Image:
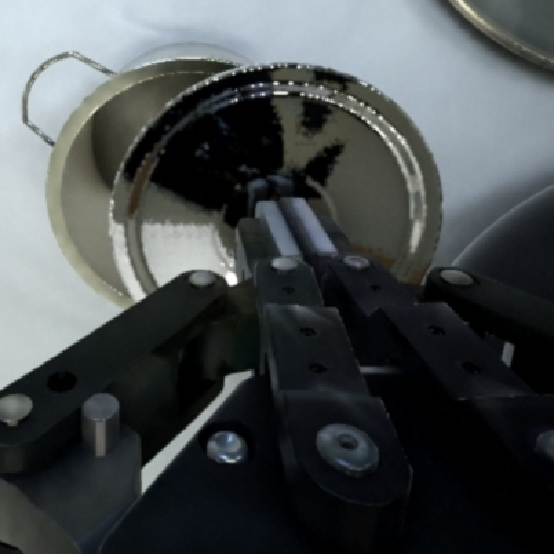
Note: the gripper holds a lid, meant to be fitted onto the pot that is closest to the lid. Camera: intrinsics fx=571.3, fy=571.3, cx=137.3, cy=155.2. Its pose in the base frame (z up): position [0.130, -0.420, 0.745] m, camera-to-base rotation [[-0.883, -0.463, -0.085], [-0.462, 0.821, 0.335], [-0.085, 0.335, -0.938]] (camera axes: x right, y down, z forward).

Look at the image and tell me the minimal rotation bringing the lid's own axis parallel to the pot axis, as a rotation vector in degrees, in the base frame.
[-3, 2, 0]
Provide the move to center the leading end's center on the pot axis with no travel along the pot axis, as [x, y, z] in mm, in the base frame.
[22.1, 12.4, 0.0]
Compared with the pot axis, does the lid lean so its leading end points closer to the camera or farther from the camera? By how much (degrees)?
Farther, 1°
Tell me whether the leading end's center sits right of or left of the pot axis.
Right
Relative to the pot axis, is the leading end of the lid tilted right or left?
Left
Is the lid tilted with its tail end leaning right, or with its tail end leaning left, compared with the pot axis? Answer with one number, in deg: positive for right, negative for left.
3
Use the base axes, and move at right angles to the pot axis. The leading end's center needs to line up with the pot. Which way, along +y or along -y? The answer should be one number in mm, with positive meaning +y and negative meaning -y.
12.4
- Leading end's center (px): (271, 225)
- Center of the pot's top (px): (189, 203)
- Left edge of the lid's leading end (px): (112, 249)
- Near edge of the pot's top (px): (164, 58)
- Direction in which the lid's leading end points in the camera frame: [0.04, -0.31, 0.95]
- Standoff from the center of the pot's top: 15.6 mm
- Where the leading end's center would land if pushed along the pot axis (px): (265, 203)
